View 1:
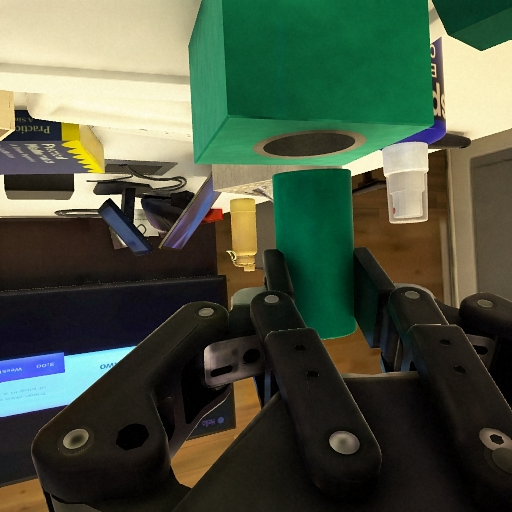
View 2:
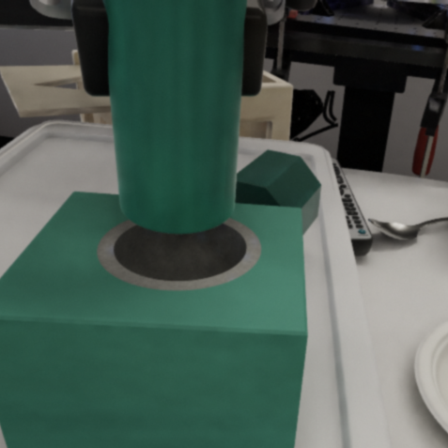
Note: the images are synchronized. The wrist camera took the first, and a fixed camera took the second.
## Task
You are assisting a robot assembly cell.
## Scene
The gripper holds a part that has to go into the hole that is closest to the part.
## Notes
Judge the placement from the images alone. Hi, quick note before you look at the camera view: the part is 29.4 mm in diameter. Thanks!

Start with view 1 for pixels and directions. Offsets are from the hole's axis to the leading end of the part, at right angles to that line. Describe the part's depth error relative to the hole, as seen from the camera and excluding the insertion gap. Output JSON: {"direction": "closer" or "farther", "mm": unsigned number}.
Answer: {"direction": "closer", "mm": 3.2}

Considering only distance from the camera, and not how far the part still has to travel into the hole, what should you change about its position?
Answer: Move it farther from the camera
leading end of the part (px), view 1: (311, 172)
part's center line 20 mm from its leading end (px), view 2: (177, 132)
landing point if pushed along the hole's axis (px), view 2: (180, 239)
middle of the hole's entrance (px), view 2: (181, 245)

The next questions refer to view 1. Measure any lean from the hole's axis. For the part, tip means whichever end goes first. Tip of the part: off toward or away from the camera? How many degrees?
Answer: Toward, 6°
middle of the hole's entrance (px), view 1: (308, 145)
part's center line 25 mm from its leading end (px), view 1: (314, 239)
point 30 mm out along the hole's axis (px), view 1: (312, 224)
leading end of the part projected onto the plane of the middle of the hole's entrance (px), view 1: (309, 143)
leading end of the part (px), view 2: (178, 204)
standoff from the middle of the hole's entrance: 1.08 cm

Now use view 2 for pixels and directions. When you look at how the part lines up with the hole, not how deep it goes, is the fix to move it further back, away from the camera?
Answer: No

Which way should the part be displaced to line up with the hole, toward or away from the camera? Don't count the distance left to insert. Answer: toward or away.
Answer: toward
